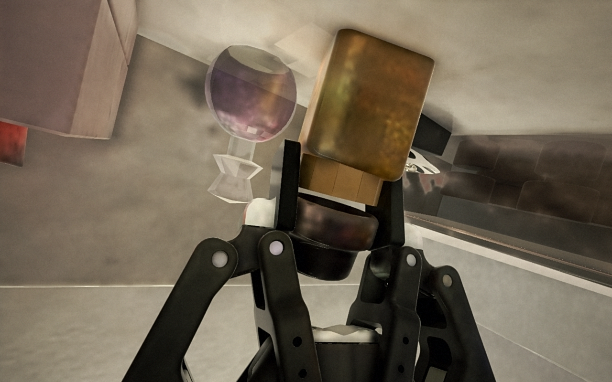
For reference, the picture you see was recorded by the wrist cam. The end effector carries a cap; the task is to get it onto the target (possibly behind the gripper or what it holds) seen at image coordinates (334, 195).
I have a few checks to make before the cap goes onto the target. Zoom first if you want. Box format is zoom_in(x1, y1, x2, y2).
zoom_in(260, 160, 420, 320)
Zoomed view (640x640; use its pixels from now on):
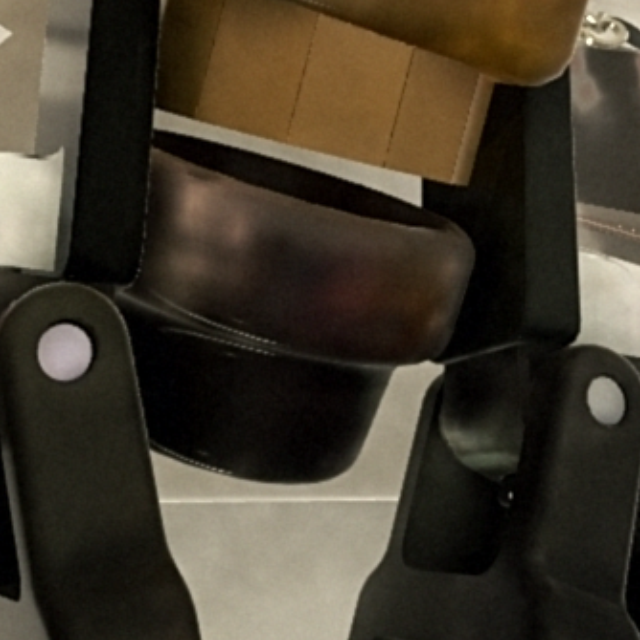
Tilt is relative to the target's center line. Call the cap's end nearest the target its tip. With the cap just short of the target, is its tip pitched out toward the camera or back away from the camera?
Out toward the camera
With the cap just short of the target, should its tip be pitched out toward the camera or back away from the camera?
Back away from the camera
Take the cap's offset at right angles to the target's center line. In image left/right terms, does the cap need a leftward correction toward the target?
No
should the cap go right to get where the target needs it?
yes
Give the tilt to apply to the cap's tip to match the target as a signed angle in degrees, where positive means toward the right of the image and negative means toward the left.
-2.2°
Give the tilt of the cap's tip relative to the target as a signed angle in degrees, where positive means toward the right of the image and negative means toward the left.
+2.2°
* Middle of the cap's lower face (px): [284, 173]
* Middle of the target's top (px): [298, 142]
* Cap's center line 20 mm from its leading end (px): [235, 336]
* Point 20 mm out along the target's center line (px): [255, 309]
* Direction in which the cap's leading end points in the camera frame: [0.28, -0.96, -0.08]
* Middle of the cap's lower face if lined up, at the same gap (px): [290, 174]
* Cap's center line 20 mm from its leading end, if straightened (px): [241, 340]
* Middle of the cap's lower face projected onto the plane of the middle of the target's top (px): [292, 141]
